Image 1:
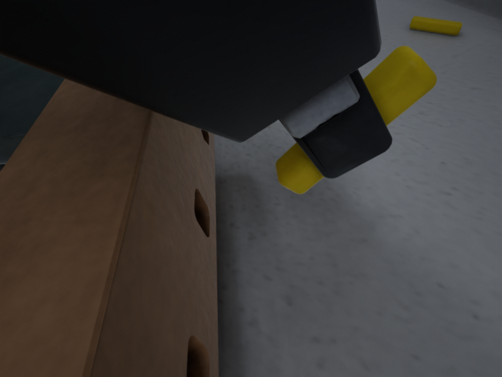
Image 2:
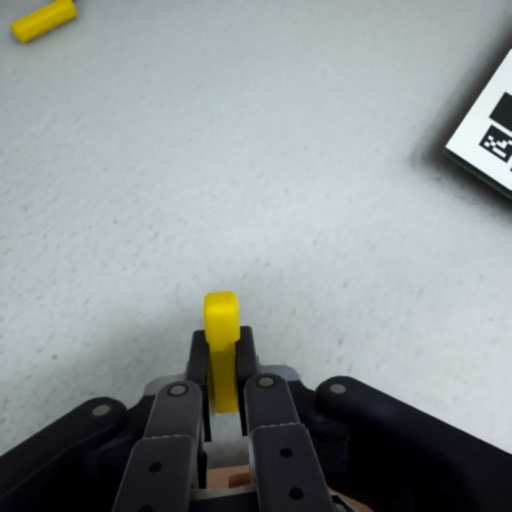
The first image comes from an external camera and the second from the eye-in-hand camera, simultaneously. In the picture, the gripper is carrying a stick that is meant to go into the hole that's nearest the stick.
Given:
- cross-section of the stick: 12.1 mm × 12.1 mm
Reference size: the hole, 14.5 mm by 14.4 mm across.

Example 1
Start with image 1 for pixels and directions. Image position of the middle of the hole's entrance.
(202, 212)
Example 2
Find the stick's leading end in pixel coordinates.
(285, 180)
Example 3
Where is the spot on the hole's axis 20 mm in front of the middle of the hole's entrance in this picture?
(258, 199)
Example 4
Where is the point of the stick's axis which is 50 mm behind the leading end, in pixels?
(413, 68)
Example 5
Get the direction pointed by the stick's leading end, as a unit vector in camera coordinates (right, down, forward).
[-0.63, 0.59, 0.51]
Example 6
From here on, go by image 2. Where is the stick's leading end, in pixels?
(228, 403)
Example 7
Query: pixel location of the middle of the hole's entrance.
(246, 481)
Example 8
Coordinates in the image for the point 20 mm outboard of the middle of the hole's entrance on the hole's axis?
(242, 429)
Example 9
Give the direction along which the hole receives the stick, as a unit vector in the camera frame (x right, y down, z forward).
[0.08, 0.99, -0.12]
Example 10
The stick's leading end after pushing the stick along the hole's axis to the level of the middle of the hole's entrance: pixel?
(233, 482)
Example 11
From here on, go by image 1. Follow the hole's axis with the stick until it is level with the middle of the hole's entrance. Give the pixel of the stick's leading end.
(202, 201)
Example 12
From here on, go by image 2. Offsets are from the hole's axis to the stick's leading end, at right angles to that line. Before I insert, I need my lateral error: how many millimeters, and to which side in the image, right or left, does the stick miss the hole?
5.1 mm, left
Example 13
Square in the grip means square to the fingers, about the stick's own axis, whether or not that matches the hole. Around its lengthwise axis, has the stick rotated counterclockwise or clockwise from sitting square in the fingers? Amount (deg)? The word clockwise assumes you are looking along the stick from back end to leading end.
Counterclockwise, 0.2°
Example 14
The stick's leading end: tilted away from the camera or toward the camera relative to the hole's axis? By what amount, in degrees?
Away, 36.2°
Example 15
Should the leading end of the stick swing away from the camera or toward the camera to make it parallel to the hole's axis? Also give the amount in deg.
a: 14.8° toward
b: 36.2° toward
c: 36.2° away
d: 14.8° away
b
